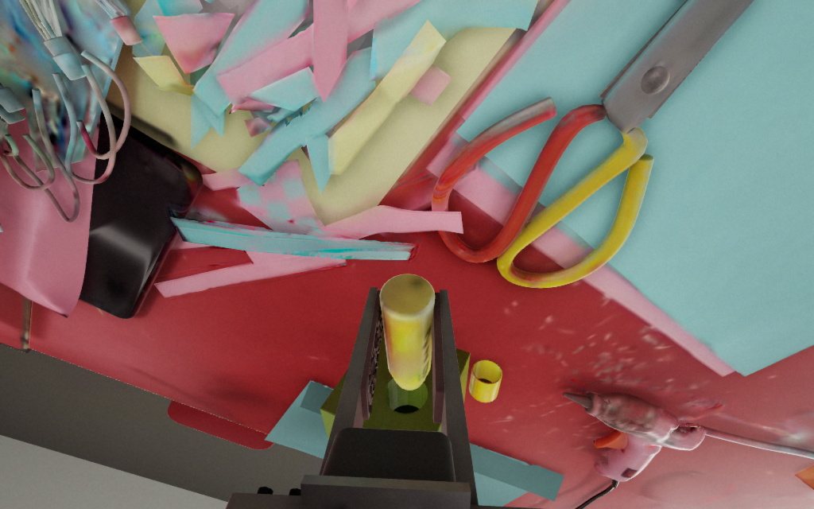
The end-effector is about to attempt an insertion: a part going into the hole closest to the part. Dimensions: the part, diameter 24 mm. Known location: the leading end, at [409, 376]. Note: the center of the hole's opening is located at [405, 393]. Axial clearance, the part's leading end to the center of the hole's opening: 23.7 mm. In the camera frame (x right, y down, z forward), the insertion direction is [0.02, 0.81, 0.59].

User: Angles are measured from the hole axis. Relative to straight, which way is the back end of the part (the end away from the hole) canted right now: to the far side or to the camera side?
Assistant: Camera side

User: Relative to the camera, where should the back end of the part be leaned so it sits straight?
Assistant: Away from the camera

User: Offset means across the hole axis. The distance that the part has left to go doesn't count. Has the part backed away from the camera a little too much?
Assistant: No

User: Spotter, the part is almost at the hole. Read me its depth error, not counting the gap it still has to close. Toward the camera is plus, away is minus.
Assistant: +4 mm

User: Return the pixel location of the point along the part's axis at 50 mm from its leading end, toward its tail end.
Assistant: [408, 332]

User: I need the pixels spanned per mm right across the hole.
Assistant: 1.6

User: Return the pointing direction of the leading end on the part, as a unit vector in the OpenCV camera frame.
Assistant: [0.02, 0.67, 0.74]

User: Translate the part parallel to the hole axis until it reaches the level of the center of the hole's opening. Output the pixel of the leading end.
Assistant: [410, 399]
